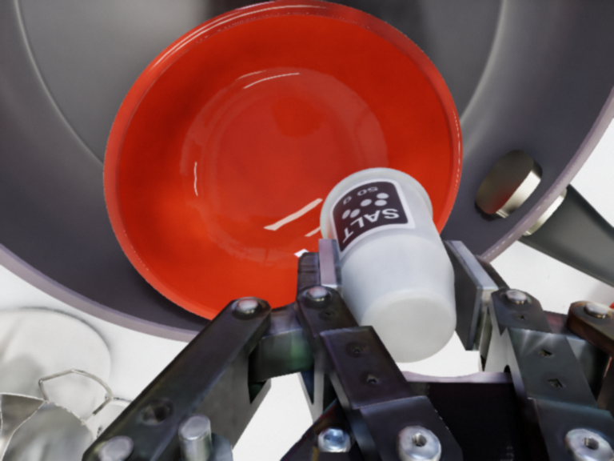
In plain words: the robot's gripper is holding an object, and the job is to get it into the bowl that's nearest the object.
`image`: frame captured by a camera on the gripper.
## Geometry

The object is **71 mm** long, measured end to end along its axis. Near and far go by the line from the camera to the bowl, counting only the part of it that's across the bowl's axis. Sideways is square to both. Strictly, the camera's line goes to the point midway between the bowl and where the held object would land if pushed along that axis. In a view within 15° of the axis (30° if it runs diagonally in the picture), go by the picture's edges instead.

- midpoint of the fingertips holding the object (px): (384, 262)
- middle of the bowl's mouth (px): (295, 197)
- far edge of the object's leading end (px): (393, 260)
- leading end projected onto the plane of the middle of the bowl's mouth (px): (357, 190)

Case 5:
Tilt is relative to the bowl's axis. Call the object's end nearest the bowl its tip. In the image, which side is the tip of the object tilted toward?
Right

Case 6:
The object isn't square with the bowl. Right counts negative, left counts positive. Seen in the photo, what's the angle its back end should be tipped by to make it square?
-8.1°
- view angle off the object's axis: 28.2°
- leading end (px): (375, 218)

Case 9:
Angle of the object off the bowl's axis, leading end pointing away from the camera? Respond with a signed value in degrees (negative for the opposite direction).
8.4

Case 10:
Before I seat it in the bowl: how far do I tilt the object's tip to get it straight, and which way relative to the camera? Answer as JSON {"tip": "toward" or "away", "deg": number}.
{"tip": "toward", "deg": 8.4}
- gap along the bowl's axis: 25.7 mm

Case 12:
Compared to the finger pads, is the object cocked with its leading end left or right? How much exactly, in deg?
left, 0.4°
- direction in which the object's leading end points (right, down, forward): [-0.01, -0.47, 0.88]
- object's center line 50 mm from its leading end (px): (396, 288)
